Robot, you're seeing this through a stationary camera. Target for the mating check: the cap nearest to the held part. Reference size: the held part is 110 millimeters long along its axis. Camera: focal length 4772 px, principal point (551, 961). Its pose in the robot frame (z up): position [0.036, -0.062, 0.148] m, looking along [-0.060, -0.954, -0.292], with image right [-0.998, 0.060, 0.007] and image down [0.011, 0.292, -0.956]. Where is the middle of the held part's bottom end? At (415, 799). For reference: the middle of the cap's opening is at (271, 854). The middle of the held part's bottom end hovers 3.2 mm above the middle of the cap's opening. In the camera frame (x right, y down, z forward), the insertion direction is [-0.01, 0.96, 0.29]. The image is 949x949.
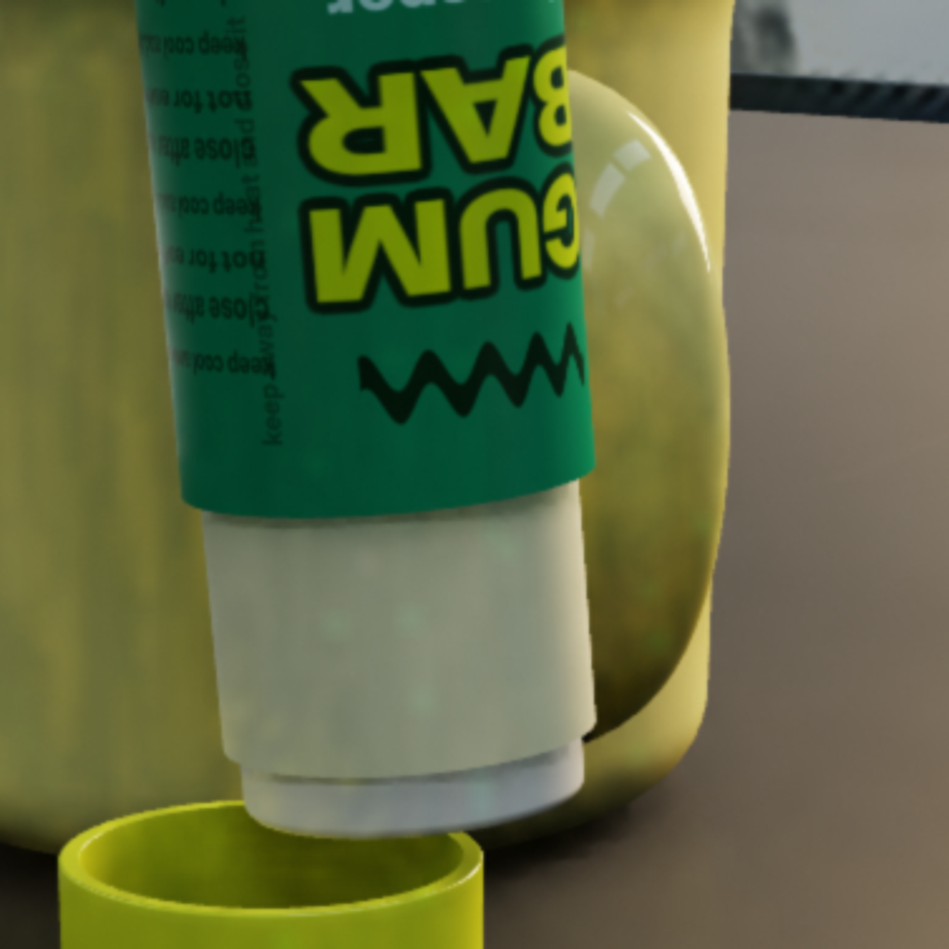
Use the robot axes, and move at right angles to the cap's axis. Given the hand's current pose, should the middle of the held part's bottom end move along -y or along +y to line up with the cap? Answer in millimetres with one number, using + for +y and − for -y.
3

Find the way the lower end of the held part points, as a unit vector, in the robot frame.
[-0.08, 0.03, -1.00]

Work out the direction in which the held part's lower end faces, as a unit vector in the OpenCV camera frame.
[0.07, 0.96, 0.27]

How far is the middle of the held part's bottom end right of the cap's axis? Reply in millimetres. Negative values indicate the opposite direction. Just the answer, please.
10

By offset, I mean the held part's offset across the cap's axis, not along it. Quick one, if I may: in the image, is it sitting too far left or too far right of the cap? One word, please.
right

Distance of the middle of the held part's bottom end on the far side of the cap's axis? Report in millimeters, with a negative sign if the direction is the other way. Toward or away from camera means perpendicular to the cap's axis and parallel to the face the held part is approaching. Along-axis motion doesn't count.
3

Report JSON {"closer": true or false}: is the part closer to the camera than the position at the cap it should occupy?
{"closer": false}

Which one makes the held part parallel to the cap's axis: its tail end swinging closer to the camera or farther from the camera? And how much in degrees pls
Closer, 1.7°

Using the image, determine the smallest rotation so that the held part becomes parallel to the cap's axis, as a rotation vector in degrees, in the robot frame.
[-2, -4, 0]

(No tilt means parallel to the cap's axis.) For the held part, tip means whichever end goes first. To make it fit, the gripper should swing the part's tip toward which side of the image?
Left

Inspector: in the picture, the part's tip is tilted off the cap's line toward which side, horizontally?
Right

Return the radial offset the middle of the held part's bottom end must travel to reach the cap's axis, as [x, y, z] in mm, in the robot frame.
[10.5, 2.9, 0.0]

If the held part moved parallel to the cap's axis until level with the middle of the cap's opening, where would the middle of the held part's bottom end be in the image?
(415, 842)

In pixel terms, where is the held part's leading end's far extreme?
(412, 761)

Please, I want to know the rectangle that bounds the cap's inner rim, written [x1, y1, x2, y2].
[81, 804, 461, 908]

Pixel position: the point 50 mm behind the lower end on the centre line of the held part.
(357, 105)

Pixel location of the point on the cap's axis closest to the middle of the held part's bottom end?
(270, 811)

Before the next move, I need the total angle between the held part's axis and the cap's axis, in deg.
4.8°
